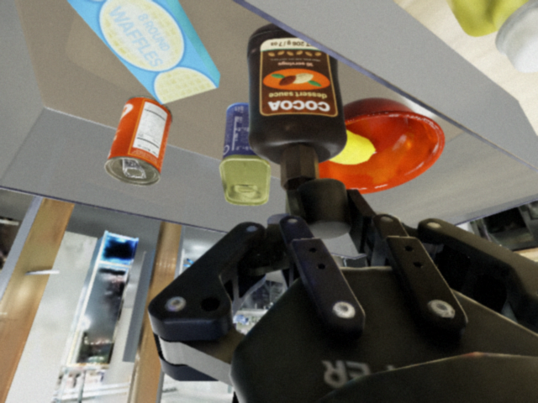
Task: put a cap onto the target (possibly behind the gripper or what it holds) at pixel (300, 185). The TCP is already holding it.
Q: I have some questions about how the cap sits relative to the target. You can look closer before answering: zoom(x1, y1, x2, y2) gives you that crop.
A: zoom(220, 110, 360, 250)
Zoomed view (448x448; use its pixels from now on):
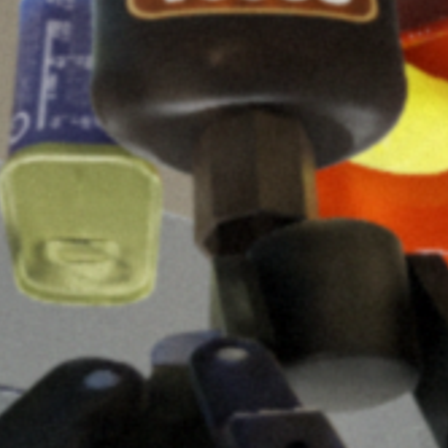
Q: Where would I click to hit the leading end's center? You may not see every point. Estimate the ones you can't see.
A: x=321, y=259
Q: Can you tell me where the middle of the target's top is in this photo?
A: x=257, y=242
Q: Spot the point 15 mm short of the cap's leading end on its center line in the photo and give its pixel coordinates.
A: x=329, y=330
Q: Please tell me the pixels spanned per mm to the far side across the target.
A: 2.5
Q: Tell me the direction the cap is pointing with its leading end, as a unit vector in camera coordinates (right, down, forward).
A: [-0.01, -0.89, 0.46]
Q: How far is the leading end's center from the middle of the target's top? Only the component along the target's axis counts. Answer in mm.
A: 7.8 mm
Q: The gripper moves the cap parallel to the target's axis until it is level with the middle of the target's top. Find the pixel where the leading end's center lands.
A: x=317, y=224
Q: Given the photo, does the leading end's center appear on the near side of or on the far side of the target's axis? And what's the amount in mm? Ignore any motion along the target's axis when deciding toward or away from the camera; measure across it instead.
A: 5.2 mm to the near side
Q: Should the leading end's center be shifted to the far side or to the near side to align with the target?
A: far side
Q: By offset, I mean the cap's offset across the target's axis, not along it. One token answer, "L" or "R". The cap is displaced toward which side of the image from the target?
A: R
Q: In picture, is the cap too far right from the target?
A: Yes
